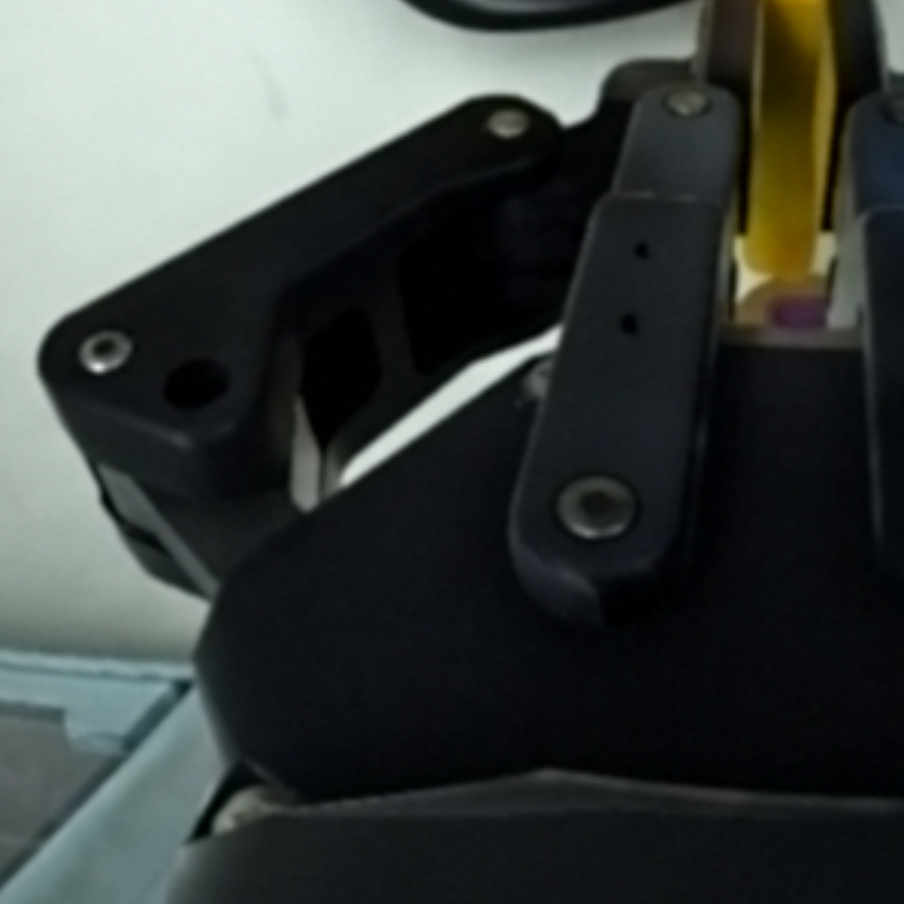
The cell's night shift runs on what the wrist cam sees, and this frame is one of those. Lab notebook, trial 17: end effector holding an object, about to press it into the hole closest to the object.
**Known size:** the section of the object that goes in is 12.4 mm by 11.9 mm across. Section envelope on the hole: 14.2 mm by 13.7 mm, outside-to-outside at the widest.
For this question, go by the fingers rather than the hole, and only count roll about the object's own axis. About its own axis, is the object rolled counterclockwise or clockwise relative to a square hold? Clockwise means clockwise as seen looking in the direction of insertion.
clockwise

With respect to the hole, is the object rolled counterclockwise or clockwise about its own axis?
clockwise

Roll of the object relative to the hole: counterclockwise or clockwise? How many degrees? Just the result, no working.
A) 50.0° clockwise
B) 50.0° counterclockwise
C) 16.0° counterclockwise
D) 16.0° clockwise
D

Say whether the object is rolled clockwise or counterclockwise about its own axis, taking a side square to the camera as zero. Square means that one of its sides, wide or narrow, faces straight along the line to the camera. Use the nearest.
clockwise

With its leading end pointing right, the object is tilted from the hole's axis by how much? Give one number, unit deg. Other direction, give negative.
0.8

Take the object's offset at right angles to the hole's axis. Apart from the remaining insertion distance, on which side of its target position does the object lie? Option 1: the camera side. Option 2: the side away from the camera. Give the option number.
1

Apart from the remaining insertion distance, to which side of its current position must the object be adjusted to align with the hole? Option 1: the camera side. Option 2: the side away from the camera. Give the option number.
2

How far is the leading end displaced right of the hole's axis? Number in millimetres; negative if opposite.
-7

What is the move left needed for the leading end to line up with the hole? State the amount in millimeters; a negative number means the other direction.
-7

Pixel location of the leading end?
(780, 261)

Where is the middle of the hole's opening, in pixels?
(814, 328)

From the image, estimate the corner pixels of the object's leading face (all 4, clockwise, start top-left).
(756, 234), (820, 247), (805, 289), (739, 275)

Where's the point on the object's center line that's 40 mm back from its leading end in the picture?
(798, 50)

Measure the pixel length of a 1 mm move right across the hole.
5.7

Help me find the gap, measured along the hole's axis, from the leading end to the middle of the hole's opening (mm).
19 mm

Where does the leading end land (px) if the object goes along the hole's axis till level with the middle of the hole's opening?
(771, 342)

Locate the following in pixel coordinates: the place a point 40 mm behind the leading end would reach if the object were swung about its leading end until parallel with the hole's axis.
(801, 51)
